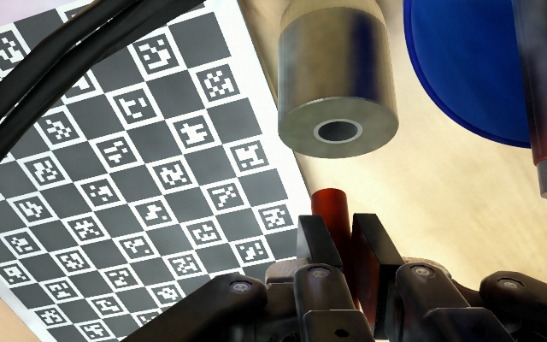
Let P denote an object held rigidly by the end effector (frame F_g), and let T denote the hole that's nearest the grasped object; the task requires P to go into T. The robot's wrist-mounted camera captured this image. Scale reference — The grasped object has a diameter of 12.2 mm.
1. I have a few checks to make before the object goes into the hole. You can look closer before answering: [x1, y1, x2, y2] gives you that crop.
[240, 100, 450, 310]
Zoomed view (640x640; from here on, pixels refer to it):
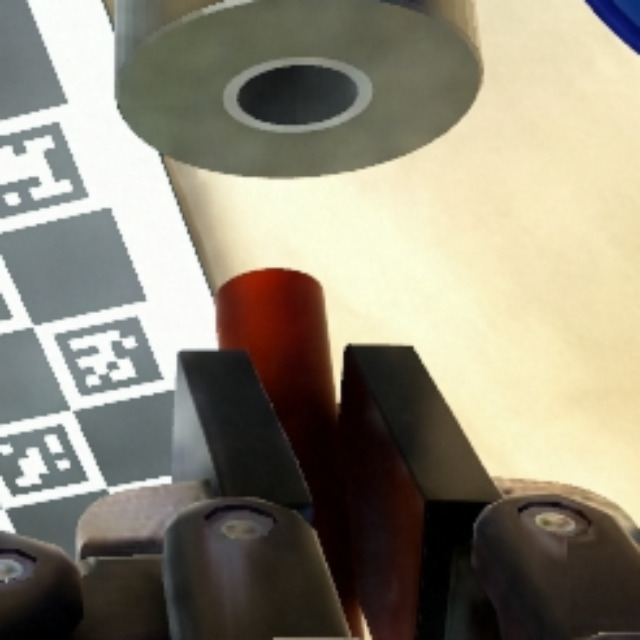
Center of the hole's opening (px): (297, 96)
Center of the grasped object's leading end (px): (268, 291)
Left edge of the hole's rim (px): (236, 99)
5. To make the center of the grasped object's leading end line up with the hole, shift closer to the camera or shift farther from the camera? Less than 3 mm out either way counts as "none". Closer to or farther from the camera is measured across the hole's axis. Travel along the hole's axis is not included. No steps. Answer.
none
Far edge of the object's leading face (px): (270, 315)
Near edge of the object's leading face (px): (266, 265)
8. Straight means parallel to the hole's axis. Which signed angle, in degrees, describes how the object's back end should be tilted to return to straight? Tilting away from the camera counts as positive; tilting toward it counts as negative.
+4°
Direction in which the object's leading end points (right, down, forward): [-0.03, -0.86, 0.50]
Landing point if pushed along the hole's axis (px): (259, 98)
